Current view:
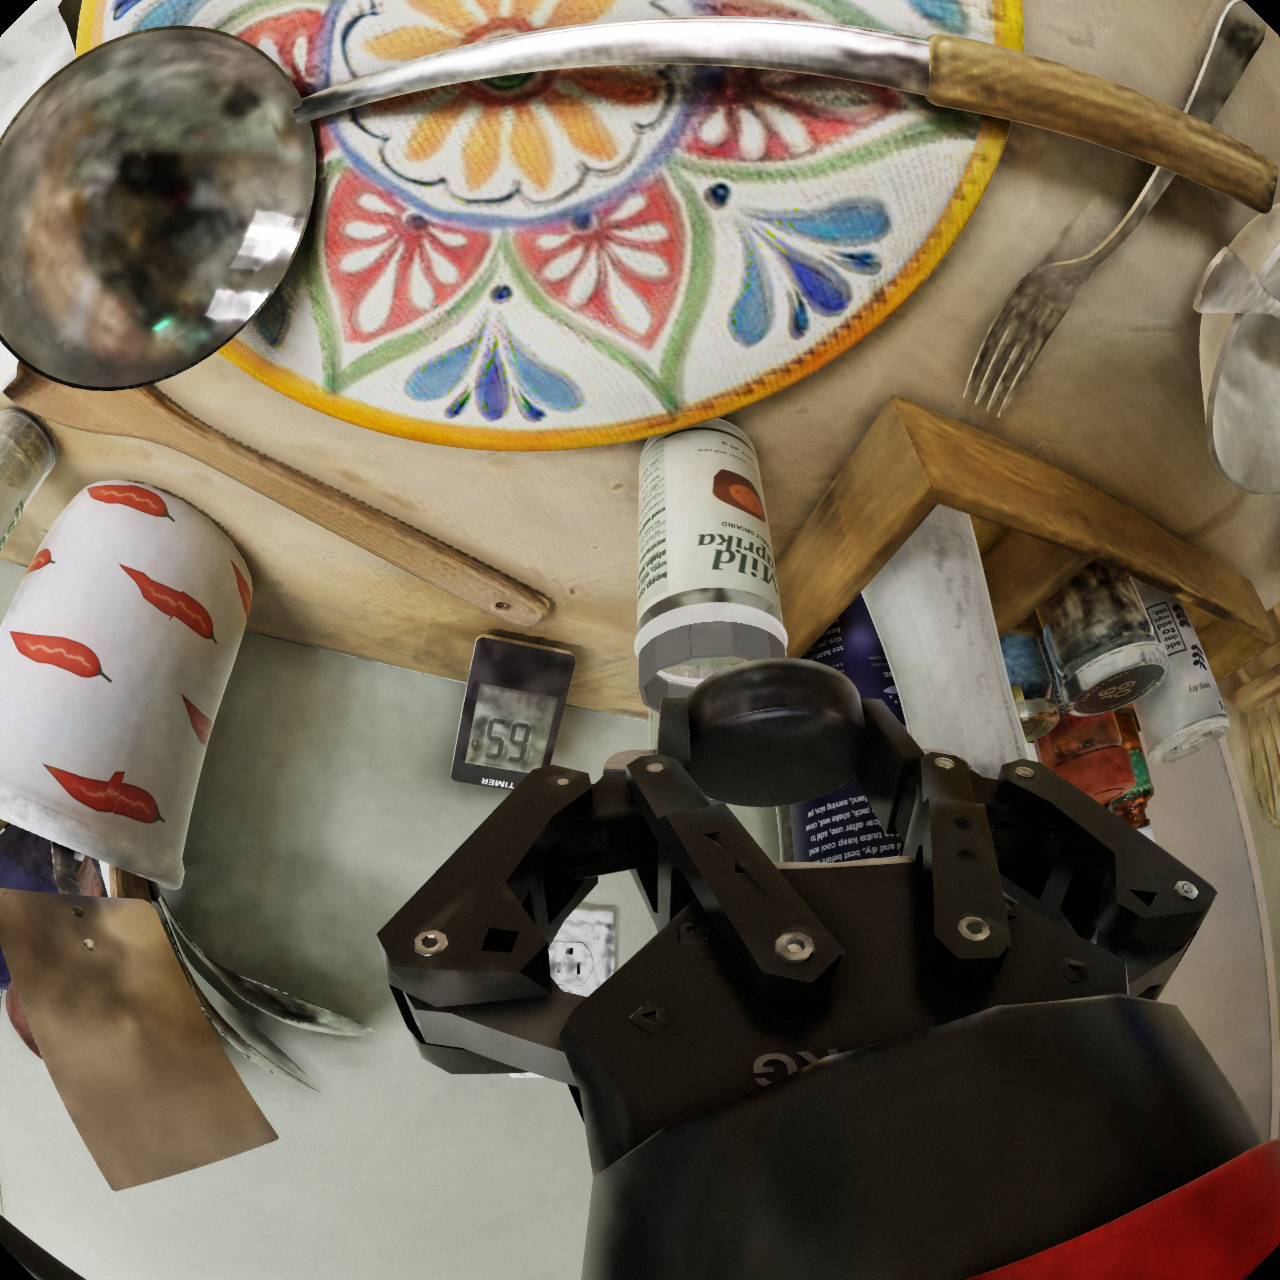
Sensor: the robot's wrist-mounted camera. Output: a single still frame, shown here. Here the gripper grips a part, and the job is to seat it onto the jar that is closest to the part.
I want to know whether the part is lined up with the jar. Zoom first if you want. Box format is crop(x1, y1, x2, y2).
crop(580, 490, 970, 880)
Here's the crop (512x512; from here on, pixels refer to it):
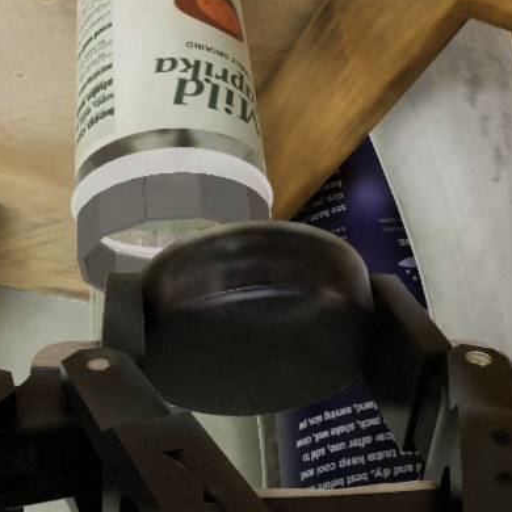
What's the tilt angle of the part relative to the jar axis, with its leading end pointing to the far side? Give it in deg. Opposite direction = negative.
11
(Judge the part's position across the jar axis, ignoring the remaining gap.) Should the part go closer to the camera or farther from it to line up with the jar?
Farther
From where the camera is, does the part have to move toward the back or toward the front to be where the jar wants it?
back
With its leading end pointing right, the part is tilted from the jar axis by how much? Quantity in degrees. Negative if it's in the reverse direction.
0
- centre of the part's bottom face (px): x=250, y=297
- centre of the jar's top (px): x=175, y=265
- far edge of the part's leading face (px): x=251, y=359
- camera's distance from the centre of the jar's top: 18.3 cm
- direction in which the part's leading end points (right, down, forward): [0.04, -0.73, 0.68]
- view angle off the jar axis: 63 degrees
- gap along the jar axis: 12 mm
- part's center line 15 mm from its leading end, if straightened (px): x=256, y=363
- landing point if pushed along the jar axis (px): x=245, y=246
